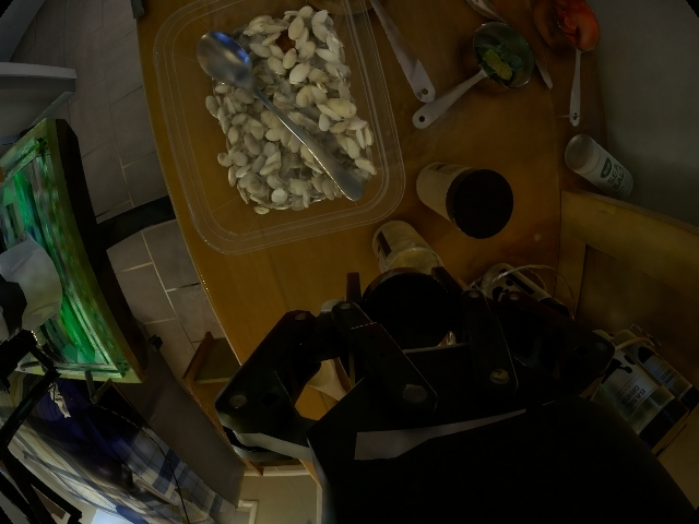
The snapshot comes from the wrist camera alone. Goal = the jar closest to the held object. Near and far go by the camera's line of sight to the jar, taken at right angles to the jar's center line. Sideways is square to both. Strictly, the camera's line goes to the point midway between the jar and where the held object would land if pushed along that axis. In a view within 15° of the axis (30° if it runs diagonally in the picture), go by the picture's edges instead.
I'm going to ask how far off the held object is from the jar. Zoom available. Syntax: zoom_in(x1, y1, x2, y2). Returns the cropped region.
zoom_in(280, 200, 490, 410)
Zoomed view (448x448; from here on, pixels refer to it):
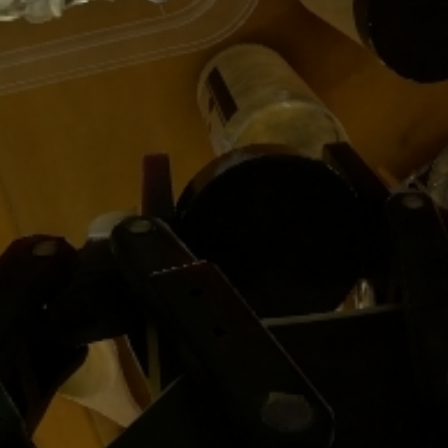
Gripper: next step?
Swing the held object's rear end 5 degrees left and 10 degrees to the far side, pivoting on its leading end. Move the held object 14.9 mm right and 15.5 mm to the far side. Then push it straight on.
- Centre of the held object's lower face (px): (262, 234)
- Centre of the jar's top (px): (298, 181)
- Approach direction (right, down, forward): [-0.05, -0.37, 0.93]
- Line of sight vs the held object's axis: 24 degrees
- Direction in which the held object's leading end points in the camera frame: [-0.05, -0.19, 0.98]
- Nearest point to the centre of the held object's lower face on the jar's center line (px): (339, 252)
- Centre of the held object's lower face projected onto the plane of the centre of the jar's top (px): (233, 164)
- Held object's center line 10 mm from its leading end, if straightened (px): (271, 257)
